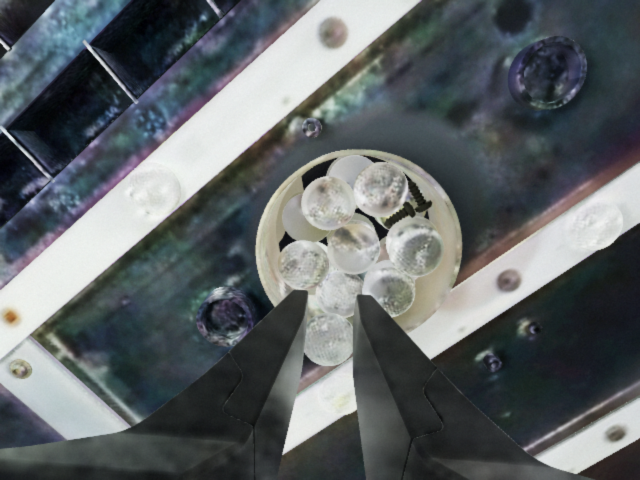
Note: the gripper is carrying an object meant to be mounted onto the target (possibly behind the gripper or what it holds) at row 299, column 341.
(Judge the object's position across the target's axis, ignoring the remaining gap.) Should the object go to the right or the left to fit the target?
It should go to the right.
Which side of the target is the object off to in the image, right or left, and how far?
Left, 4.7 mm
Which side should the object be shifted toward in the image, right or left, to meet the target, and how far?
Right, 4.7 mm
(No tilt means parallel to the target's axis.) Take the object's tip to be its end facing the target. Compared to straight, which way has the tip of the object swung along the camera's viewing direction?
Away from the camera
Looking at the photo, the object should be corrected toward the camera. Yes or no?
Yes
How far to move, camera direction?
8.0 mm toward the camera.
